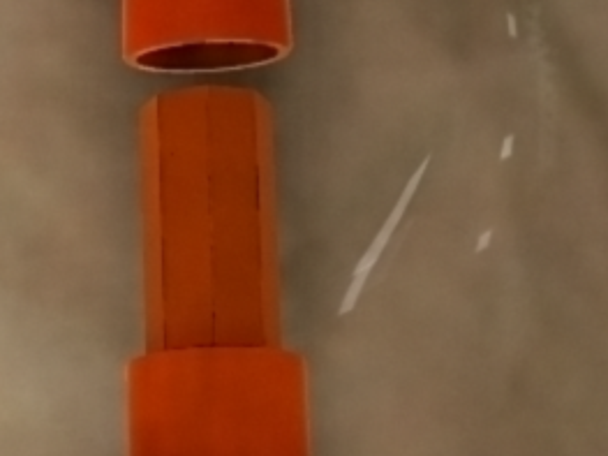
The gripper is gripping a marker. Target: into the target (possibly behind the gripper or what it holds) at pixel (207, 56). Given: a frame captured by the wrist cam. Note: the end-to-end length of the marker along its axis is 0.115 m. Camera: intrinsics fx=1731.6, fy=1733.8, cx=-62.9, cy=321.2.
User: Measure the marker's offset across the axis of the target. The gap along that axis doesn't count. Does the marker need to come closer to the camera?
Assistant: No.
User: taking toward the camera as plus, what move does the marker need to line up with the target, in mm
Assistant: -2.3 mm
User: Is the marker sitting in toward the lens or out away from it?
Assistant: in
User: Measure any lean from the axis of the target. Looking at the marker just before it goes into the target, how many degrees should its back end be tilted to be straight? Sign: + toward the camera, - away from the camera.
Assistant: -10°
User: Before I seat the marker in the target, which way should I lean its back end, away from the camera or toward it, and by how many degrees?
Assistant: Away from the camera, by 10 degrees.
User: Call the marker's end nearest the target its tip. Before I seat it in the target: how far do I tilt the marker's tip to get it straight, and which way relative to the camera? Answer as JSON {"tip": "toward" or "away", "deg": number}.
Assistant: {"tip": "toward", "deg": 10}
